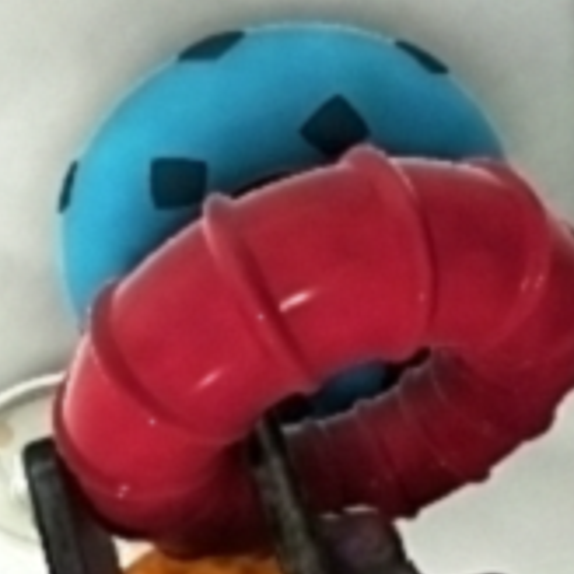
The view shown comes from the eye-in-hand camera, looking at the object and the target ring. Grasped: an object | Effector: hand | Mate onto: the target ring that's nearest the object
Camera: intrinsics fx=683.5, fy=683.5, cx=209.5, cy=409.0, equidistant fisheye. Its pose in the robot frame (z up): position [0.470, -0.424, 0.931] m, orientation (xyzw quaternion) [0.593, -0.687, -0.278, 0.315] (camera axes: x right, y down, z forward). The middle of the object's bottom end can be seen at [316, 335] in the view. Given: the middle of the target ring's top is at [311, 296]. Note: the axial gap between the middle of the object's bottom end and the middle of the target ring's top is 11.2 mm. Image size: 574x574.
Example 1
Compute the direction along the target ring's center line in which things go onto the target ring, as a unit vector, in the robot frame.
[0.00, 0.00, -1.00]
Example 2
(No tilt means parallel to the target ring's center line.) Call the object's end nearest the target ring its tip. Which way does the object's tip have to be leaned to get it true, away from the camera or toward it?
Away
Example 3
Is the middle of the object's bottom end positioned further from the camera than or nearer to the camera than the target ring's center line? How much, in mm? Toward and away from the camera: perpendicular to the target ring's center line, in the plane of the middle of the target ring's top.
nearer, 1 mm
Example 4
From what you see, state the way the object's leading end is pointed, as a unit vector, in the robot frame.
[0.16, 0.13, -0.98]
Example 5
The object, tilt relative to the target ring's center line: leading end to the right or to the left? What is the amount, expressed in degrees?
left, 5°
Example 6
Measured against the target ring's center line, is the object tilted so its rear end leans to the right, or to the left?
right
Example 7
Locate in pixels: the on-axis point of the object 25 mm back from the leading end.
[364, 453]
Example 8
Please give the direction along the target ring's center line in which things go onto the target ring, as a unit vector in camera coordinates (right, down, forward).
[-0.10, -0.75, 0.65]
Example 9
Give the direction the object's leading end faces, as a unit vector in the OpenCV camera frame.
[-0.24, -0.82, 0.51]
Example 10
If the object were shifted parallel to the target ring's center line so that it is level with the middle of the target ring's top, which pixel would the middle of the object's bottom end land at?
[303, 295]
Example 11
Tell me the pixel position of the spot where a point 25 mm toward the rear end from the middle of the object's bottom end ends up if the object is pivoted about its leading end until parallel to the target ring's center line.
[348, 443]
